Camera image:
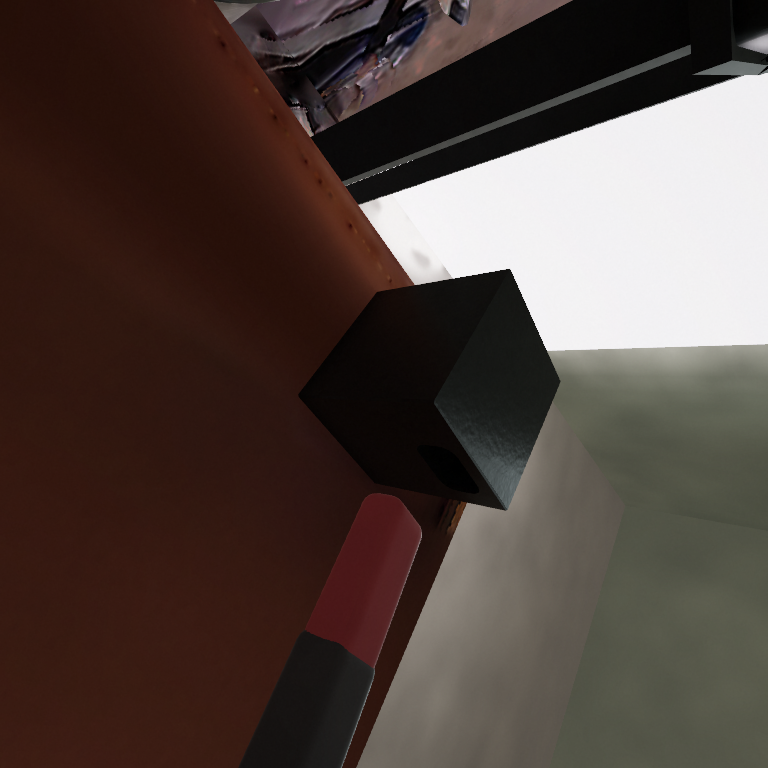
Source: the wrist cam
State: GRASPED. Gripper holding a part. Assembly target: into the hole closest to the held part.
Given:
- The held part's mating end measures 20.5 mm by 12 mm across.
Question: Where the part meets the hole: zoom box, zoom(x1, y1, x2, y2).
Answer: zoom(220, 330, 650, 760)
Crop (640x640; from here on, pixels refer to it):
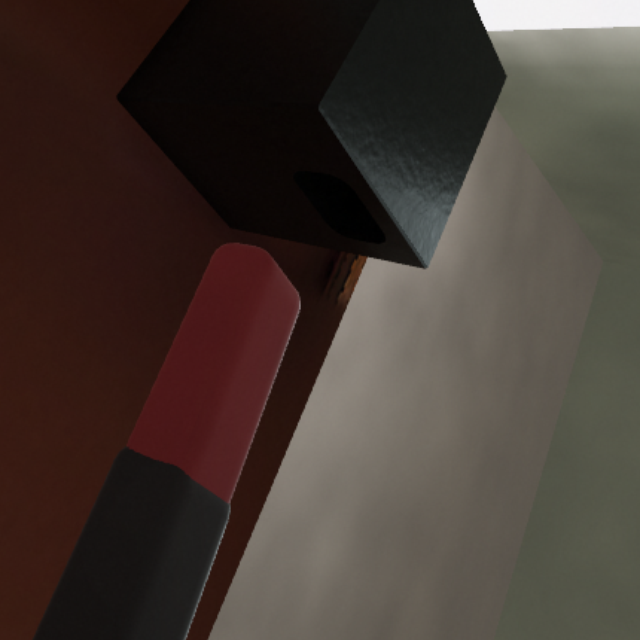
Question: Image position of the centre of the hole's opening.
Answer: [339, 208]
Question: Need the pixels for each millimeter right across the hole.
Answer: 5.4
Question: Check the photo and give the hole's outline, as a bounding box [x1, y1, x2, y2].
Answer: [293, 171, 385, 243]
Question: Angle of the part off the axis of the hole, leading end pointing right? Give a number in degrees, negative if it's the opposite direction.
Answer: -7
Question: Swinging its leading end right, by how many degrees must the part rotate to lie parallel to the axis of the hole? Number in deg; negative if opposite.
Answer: 7
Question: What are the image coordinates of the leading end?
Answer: [264, 263]
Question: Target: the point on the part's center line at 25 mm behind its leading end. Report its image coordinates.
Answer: [209, 403]
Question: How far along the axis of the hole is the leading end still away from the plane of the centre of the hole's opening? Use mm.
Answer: 16.4 mm
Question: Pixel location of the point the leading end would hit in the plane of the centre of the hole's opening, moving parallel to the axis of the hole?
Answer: [304, 190]
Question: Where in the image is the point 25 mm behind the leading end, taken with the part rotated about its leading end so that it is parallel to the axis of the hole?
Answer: [192, 395]
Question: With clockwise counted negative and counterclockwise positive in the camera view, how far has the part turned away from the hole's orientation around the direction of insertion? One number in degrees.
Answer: -8°
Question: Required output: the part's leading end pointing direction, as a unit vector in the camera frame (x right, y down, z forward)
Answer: [0.37, -0.76, 0.53]
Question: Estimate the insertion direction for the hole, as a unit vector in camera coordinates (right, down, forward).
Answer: [0.48, -0.73, 0.49]
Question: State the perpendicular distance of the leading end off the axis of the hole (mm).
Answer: 7.4
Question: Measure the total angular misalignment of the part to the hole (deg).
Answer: 7
